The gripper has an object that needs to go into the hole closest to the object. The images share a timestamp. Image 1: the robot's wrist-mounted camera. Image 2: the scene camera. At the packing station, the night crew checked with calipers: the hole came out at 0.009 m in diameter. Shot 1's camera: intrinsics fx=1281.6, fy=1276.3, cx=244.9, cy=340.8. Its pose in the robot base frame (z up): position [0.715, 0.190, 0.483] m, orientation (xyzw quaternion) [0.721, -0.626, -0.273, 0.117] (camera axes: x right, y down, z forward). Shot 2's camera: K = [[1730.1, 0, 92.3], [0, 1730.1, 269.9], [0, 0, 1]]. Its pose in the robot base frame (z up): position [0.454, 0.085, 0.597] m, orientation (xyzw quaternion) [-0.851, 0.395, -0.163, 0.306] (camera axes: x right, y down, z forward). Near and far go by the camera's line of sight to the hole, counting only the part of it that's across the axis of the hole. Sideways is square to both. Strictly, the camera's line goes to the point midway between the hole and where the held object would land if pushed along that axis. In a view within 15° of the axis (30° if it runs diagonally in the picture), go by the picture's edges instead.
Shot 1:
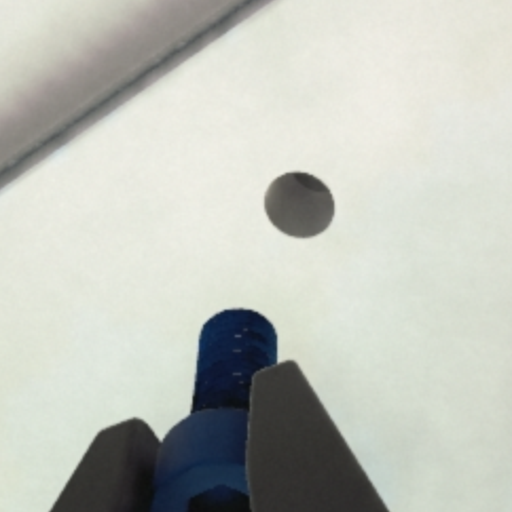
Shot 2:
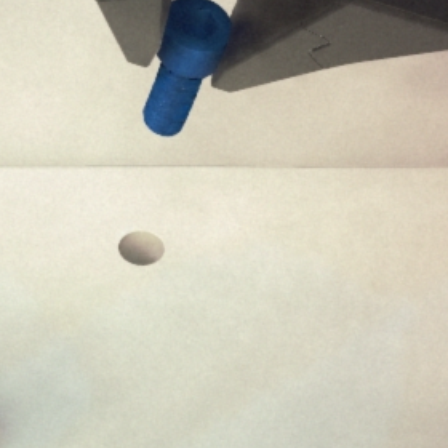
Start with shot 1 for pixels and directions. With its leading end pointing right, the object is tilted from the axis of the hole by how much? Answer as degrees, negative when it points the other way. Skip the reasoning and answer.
-11
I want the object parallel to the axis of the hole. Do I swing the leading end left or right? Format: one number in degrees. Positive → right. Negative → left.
11
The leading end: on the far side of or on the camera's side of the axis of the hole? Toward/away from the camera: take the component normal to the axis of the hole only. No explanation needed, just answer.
camera's side
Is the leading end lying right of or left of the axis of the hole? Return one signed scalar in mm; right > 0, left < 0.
0.6
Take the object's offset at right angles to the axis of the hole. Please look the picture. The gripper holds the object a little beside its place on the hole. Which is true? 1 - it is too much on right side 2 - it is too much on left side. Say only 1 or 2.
1
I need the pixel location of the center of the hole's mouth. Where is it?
(299, 205)
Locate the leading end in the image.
(238, 337)
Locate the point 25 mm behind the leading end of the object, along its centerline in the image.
(223, 494)
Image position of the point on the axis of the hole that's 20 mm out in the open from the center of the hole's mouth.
(261, 279)
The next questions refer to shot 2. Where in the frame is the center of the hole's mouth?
(141, 247)
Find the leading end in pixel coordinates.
(162, 119)
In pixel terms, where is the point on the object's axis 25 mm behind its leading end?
(194, 32)
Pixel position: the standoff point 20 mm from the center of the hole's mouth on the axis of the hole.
(147, 178)
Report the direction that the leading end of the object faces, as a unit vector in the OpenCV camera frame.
[-0.18, 0.52, 0.83]
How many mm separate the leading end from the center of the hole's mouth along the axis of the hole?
35.3 mm
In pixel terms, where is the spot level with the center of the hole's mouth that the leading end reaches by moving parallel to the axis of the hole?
(151, 246)
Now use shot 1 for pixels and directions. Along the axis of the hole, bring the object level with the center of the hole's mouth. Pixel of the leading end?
(309, 196)
